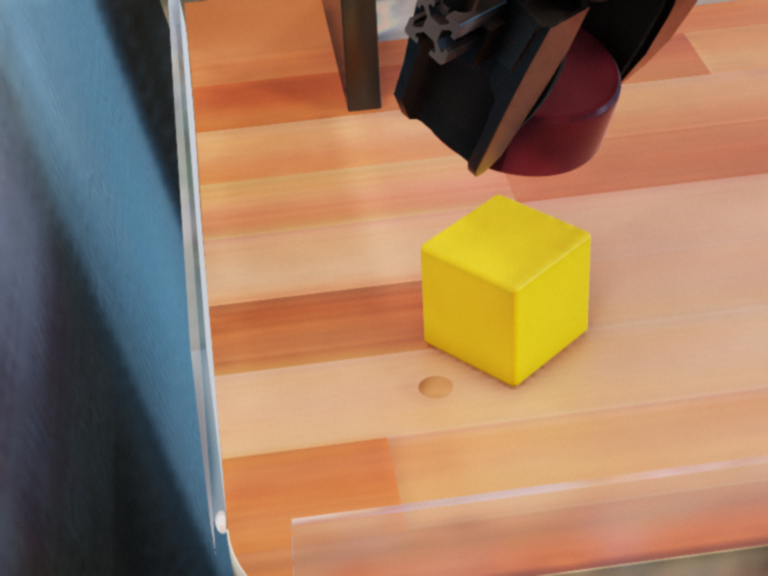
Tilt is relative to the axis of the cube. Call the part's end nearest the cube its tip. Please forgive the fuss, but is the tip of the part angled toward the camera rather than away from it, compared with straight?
No
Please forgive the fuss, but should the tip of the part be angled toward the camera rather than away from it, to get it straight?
Yes
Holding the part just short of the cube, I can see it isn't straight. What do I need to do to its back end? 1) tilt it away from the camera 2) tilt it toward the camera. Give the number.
1
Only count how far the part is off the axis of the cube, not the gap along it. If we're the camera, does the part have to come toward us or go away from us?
away from us
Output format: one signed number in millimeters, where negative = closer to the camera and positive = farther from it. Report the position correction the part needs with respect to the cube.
1.8
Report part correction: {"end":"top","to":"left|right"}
{"end":"top","to":"left"}
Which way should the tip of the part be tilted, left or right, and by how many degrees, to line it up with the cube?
Right, 14 degrees
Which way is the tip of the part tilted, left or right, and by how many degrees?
Left, 14 degrees
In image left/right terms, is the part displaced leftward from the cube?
No
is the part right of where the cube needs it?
yes
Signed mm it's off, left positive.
-1.1 mm
